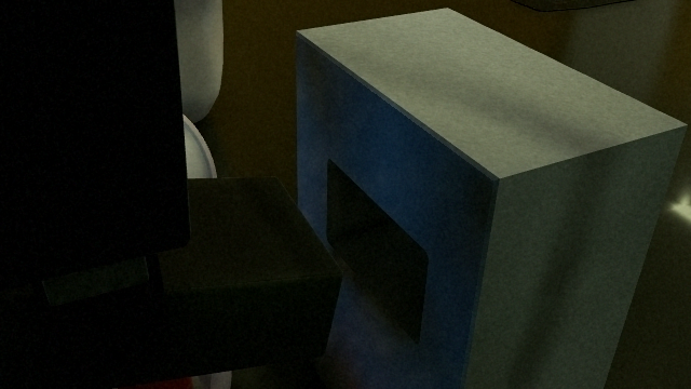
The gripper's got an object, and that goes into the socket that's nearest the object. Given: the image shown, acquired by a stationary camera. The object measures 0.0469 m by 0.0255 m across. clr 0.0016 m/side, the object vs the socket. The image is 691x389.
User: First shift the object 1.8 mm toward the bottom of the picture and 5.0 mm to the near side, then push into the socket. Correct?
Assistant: No. Tilt the object's rear end 11 degrees toward the bottom of the picture and 3 degrees to the far side, pivoting on its leading end. Then make that move, and guide it straight in.
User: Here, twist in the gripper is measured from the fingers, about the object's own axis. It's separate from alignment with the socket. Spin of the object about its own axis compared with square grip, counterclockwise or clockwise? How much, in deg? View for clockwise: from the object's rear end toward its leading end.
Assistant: counterclockwise, 1 degree
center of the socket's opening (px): [370, 246]
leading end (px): [300, 260]
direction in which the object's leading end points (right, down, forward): [0.89, -0.04, 0.45]
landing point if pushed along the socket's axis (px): [360, 242]
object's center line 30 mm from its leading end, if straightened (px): [188, 294]
